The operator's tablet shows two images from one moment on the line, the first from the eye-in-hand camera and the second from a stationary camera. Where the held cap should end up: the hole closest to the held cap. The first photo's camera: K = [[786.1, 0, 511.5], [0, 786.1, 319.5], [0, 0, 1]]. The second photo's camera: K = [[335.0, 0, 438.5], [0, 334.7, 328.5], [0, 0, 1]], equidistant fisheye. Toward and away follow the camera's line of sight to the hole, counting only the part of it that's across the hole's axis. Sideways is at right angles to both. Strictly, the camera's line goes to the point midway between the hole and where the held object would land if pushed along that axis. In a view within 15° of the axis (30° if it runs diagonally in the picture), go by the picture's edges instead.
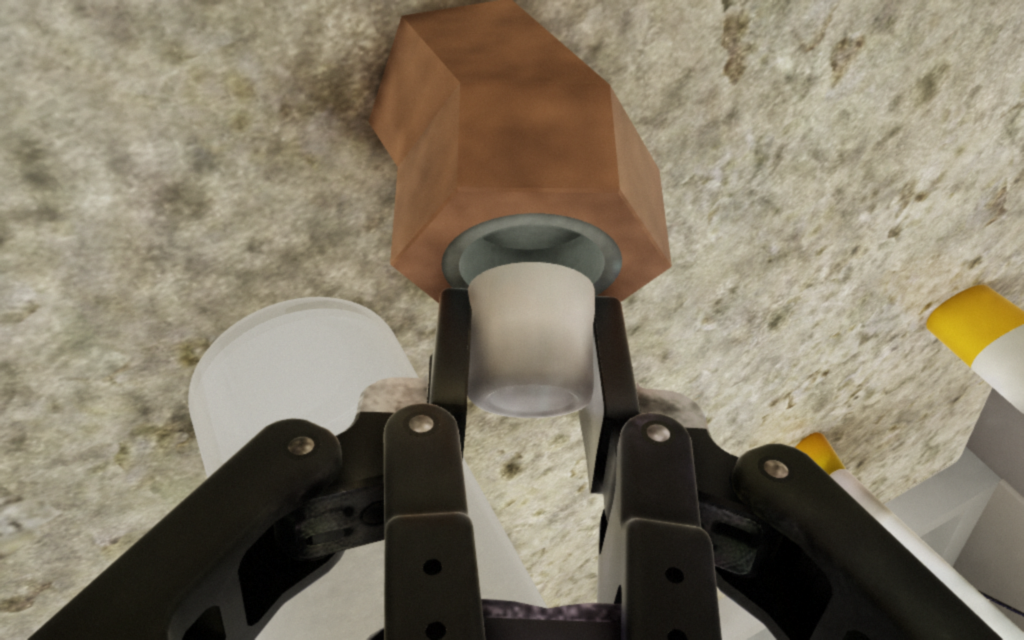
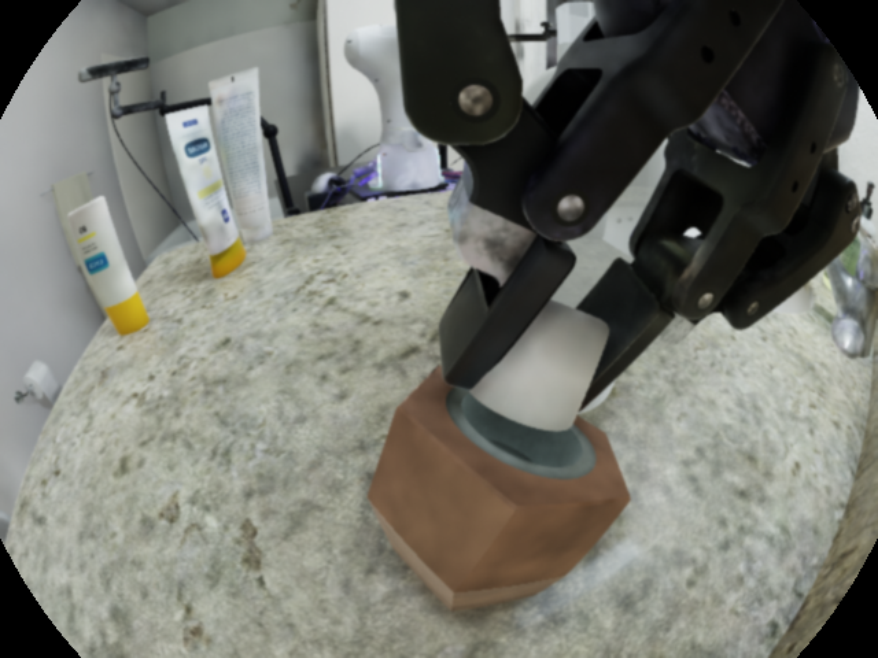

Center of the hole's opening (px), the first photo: (531, 267)
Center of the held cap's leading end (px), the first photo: (530, 291)
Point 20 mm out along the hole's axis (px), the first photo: (533, 354)
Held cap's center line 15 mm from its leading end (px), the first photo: (531, 358)
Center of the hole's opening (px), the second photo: (524, 424)
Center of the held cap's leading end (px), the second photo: (519, 402)
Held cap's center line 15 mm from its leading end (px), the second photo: (544, 342)
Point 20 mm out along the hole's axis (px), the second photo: (562, 343)
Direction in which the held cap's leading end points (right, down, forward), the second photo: [-0.32, 0.93, 0.17]
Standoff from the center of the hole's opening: 2.8 mm
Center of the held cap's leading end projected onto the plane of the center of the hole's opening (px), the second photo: (514, 412)
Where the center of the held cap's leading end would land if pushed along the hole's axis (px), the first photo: (530, 280)
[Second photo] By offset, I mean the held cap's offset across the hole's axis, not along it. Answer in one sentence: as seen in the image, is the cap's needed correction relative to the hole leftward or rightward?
Its needed correction is rightward.
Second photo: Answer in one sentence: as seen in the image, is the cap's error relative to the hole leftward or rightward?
Its error is leftward.
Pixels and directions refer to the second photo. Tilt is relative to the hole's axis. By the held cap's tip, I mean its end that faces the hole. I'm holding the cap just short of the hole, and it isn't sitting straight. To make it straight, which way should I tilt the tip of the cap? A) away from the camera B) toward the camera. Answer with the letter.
A
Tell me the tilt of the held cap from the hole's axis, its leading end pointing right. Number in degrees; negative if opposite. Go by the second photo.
2
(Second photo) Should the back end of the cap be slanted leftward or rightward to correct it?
It should be slanted rightward.
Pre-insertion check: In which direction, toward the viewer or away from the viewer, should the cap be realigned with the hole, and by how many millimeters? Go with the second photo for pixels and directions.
Toward the viewer, 3.8 mm
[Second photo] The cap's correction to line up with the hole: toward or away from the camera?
Toward
